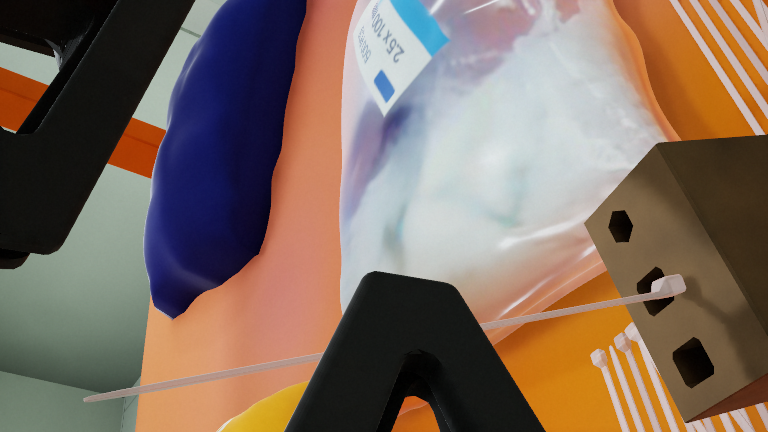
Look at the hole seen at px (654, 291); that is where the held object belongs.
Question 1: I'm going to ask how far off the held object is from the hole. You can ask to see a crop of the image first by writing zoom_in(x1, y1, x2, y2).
zoom_in(518, 140, 768, 390)
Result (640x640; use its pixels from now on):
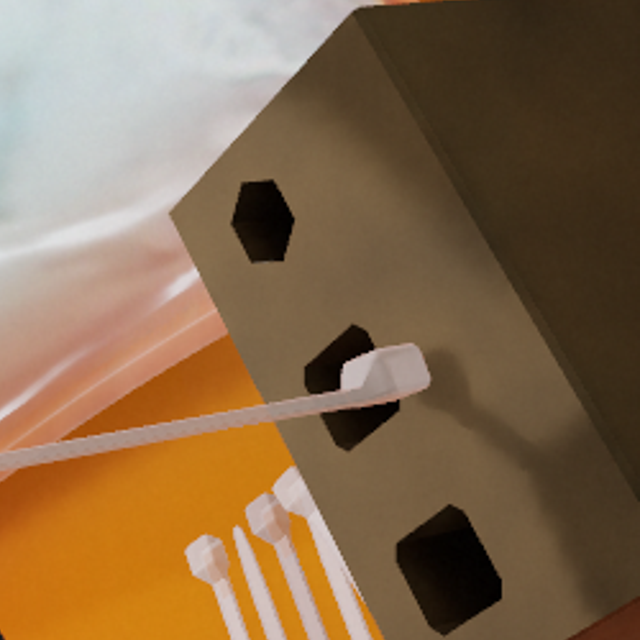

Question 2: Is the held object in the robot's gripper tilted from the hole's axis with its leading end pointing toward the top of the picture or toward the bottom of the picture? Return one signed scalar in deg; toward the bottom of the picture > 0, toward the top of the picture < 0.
-0.3

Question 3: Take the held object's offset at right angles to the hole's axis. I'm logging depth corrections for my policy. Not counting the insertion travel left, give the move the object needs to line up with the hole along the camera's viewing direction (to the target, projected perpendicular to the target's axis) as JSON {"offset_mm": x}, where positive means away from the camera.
{"offset_mm": 7.5}

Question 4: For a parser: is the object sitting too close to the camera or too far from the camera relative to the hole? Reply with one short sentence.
It is too close to the camera.

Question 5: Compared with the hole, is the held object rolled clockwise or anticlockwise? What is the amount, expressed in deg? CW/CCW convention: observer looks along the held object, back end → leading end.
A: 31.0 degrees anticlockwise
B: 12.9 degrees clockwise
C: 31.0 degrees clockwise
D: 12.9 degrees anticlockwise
B

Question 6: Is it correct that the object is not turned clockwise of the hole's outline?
No

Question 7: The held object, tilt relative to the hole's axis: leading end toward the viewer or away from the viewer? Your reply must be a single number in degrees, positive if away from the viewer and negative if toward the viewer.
0.5

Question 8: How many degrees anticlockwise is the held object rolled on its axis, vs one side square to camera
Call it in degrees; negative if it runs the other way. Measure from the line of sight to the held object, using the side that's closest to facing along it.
8.9

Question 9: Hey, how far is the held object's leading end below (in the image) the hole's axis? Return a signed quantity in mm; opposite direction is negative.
-0.5

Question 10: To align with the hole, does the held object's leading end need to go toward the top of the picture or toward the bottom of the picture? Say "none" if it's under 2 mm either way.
none

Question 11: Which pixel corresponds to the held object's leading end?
(409, 371)

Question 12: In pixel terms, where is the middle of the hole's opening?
(350, 388)

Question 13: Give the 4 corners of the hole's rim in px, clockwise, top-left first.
(298, 372), (359, 317), (406, 404), (341, 457)

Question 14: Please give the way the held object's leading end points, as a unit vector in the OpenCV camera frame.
[0.90, -0.10, 0.43]

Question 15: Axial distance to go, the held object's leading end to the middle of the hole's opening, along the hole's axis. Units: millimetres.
1.5 mm

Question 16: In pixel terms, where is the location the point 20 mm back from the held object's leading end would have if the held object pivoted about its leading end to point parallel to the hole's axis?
(175, 411)

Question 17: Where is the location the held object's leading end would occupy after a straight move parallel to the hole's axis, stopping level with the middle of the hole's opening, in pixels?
(425, 368)
